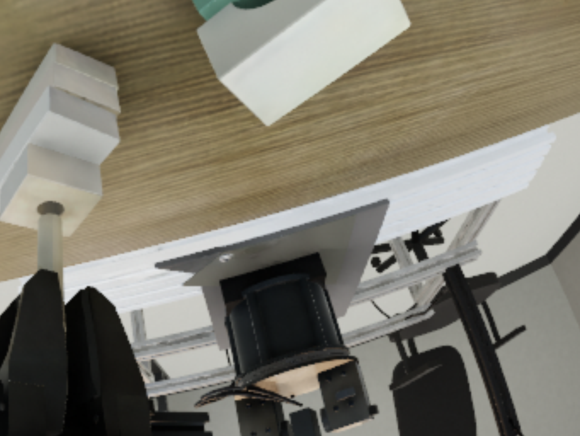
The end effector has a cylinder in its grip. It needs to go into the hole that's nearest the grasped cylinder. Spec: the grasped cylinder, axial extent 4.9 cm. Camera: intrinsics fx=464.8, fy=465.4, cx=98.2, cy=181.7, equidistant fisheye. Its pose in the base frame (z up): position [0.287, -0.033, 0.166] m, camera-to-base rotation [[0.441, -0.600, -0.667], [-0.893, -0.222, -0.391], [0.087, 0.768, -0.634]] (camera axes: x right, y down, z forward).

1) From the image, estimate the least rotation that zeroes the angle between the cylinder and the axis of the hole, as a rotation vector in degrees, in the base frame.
[3, -3, 0]
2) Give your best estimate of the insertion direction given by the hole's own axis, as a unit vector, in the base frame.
[0.00, 0.00, -1.00]
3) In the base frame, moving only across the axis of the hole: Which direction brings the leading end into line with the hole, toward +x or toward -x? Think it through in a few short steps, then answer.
Move to the right ≈ 0.3 mm, along [0.38, -0.92, 0.00]
Move further from the camera ≈ -1.7 mm, along [-0.92, -0.38, 0.00]
x: 0.3 × 0.38 + -1.7 × -0.92 = 1.7 mm
Answer: +x
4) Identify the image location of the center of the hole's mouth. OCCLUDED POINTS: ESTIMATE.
(50, 209)
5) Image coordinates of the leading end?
(50, 221)
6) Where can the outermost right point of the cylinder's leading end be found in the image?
(62, 221)
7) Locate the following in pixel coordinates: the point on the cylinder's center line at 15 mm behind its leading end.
(50, 255)
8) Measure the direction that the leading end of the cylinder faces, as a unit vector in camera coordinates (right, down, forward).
[-0.07, -0.72, 0.69]
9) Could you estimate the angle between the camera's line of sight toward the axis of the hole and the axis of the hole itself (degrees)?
54
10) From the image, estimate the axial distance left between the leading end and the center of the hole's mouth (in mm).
3.9
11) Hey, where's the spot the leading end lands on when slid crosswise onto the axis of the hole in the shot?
(50, 218)
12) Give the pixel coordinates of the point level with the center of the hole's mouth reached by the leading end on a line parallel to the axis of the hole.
(49, 212)
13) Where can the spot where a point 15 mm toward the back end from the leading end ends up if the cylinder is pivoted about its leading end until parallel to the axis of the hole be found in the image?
(51, 256)
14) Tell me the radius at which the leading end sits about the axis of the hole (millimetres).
1.7
